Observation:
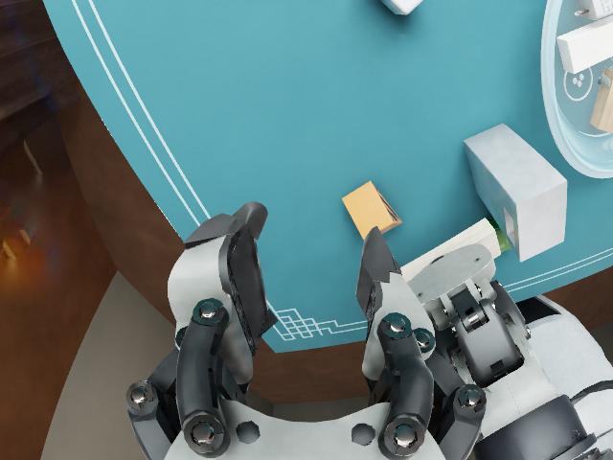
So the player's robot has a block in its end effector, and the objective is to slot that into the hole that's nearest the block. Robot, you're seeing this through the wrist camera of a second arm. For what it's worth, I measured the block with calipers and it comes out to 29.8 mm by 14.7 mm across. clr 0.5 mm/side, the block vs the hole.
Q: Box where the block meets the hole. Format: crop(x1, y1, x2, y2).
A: crop(450, 170, 550, 270)
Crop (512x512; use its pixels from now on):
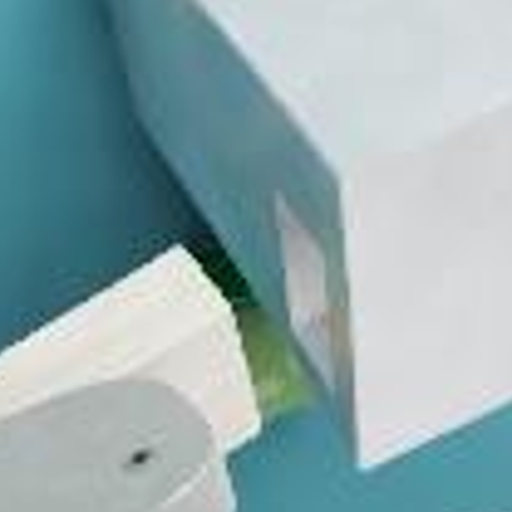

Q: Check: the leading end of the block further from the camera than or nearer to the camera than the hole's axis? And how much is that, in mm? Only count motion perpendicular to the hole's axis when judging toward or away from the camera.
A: Unclear from this view: probably between 8.0 mm nearer and 5.0 mm further. I'd look again from closer, or from another side.

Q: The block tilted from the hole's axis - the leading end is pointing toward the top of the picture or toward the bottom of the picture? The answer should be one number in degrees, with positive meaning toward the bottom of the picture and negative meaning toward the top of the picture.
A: -7.7

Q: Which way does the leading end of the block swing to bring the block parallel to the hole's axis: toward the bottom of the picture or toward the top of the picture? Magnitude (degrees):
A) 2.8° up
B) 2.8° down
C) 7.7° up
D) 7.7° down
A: D
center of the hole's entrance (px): (306, 293)
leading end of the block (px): (224, 339)
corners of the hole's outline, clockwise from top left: (273, 185), (322, 255), (334, 397), (291, 327)

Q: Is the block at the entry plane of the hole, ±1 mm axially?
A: no
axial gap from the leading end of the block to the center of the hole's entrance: 14.6 mm
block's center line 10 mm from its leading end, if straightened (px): (163, 366)
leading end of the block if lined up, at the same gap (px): (219, 332)
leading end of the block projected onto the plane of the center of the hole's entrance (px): (311, 300)
